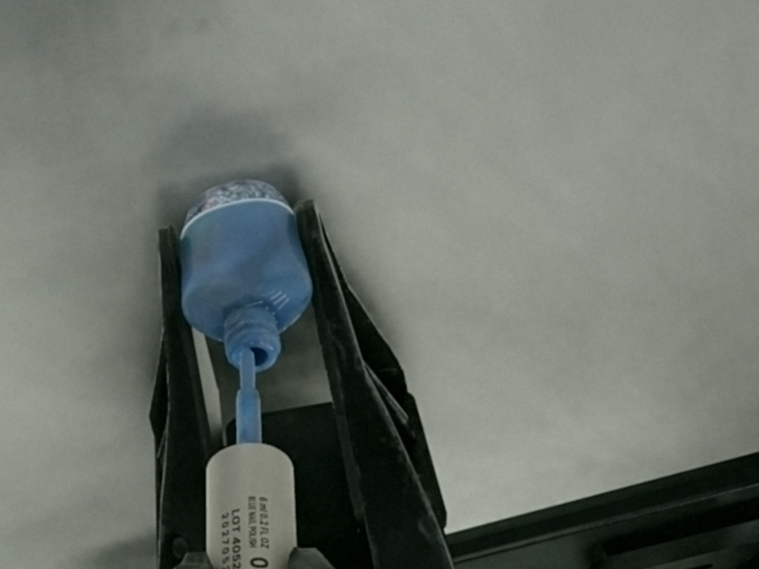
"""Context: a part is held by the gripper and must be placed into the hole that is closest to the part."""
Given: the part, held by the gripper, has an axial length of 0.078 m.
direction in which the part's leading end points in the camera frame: [-0.01, -0.73, 0.68]
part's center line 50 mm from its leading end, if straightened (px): [272, 549]
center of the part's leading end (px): [246, 349]
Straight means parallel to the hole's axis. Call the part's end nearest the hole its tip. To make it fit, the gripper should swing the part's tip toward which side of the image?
Left
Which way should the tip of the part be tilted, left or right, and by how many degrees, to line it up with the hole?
Left, 4 degrees
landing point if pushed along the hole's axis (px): [246, 344]
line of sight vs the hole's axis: 48°
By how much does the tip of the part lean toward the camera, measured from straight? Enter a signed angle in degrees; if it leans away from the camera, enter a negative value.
-5°
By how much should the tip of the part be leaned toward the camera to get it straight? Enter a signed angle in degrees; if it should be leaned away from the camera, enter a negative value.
5°
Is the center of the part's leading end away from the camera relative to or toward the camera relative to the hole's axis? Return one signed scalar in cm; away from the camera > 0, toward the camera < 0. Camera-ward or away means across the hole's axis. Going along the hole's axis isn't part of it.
-0.44
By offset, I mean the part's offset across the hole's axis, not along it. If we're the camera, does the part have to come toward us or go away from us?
away from us
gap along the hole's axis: 0.15 cm
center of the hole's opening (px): [254, 357]
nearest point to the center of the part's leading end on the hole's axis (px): [254, 362]
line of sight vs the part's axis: 43°
